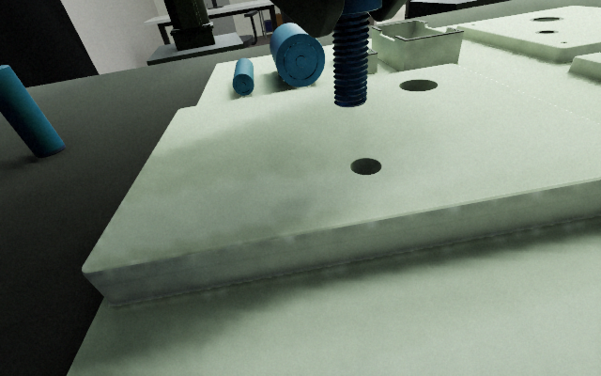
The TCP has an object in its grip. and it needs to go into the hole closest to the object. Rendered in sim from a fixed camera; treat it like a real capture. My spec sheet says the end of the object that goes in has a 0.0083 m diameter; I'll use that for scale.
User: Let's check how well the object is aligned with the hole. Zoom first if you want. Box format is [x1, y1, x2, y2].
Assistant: [230, 10, 490, 270]
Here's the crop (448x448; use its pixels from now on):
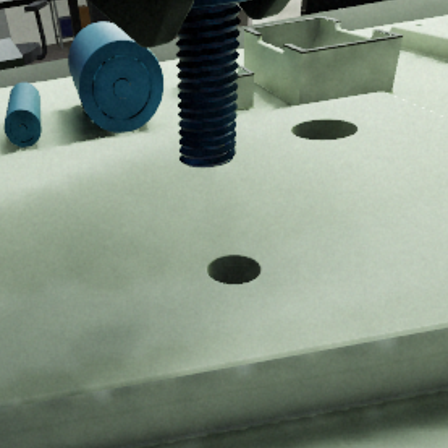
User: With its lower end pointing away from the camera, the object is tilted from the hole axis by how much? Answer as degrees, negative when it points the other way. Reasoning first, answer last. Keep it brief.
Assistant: If it were straight, the object would be seen about 69° from end-on
It's seen about 70° from end-on
Its top leans 70 - 69 = 1° away from the camera, so its lower end points toward the camera
So: -1
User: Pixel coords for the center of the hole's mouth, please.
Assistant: [233, 268]
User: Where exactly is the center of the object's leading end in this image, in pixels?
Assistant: [207, 158]
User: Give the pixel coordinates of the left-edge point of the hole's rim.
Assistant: [207, 269]
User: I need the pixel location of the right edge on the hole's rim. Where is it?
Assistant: [260, 268]
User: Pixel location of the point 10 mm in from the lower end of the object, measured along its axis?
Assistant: [207, 87]
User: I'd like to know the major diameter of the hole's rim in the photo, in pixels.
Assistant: 53
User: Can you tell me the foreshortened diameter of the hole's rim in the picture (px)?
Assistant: 29
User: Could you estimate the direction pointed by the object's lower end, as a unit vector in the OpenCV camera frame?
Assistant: [0.10, 0.80, 0.59]
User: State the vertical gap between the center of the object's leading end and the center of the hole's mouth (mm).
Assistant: 20.1
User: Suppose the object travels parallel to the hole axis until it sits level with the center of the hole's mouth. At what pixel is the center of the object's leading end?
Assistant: [209, 270]
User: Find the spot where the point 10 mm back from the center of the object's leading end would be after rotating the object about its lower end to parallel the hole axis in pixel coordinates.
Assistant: [206, 87]
